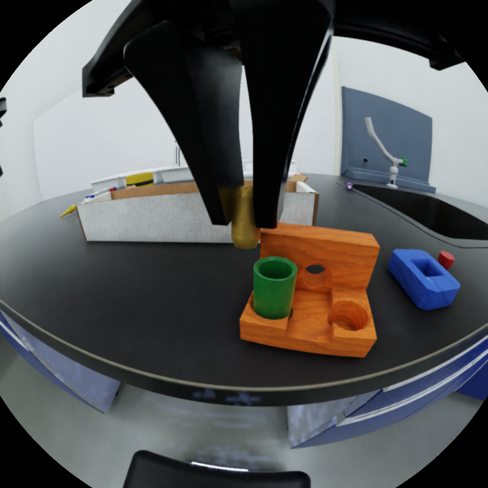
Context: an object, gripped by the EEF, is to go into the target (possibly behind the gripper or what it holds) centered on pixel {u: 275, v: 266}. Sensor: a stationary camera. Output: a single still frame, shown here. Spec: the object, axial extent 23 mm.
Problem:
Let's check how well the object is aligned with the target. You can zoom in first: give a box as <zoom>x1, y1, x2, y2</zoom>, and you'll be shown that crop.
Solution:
<zoom>140, 120, 320, 300</zoom>
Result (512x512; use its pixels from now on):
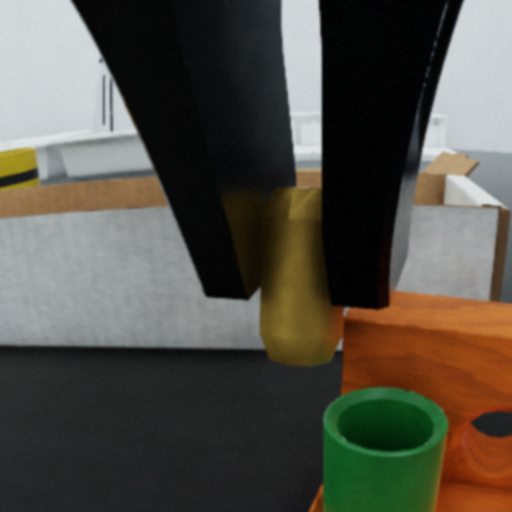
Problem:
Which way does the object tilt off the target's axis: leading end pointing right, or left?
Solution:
left
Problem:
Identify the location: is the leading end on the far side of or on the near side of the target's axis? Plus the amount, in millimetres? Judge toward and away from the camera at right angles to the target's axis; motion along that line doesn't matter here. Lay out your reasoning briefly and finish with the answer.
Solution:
Leading end at (299, 358), target at (386, 417)
Gap along the axis ≈ 9.0 mm
Pushed straight in, it lands at (300, 414)
Its miss has a component of 1.1 px to the far side
Scale that way ≈ 3.76 px/mm
Offset = 1.1 / 3.76 = 0.3 mm
So: 0.3 mm to the far side
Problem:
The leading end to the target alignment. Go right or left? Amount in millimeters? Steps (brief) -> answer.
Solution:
Leading end at (299, 358), target at (386, 417)
Gap along the axis ≈ 9.0 mm
Pushed straight in, it lands at (300, 414)
Its miss has a component of 85.8 px left
Scale that way ≈ 6.96 px/mm
Offset = 85.8 / 6.96 = 12.3 mm
So: 12.3 mm right
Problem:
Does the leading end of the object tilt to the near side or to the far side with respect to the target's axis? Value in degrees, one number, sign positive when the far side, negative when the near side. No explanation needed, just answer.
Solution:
-13
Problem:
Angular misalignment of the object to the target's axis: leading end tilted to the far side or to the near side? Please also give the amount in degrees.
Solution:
13° to the near side
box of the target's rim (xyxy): [333, 390, 439, 448]
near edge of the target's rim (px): (389, 448)
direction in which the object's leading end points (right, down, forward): [-0.03, 0.97, 0.24]
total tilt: 13°
